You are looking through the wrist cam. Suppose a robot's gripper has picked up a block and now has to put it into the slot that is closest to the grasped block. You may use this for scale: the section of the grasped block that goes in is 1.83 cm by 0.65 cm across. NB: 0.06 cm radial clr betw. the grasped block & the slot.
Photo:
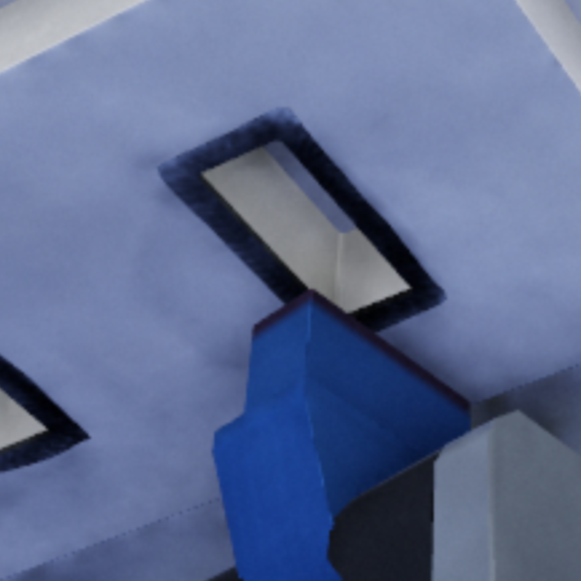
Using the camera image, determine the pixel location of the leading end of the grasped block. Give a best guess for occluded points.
x=363, y=365

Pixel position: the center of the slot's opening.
x=308, y=236

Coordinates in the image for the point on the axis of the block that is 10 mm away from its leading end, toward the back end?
x=360, y=467

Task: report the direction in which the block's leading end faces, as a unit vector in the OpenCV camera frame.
[-0.01, -0.63, 0.78]

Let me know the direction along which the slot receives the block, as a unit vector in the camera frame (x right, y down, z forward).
[0.00, -0.64, 0.77]

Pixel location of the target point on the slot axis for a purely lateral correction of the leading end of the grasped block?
x=305, y=274

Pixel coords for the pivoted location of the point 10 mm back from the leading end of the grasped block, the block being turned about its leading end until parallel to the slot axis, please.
x=358, y=469

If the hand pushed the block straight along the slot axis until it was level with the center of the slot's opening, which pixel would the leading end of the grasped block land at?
x=365, y=327

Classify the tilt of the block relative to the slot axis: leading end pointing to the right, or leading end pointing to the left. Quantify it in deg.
1 deg left

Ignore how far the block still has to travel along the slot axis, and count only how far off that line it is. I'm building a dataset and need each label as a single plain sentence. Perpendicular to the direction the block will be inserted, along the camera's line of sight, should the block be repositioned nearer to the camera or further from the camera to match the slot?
It should be repositioned nearer to the camera.

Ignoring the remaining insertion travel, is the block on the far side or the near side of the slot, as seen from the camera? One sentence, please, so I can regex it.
It is on the far side.

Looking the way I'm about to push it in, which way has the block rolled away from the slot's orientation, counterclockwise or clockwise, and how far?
Counterclockwise, 11°.

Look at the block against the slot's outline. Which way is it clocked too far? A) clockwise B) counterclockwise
B

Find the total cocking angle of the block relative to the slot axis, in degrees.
1
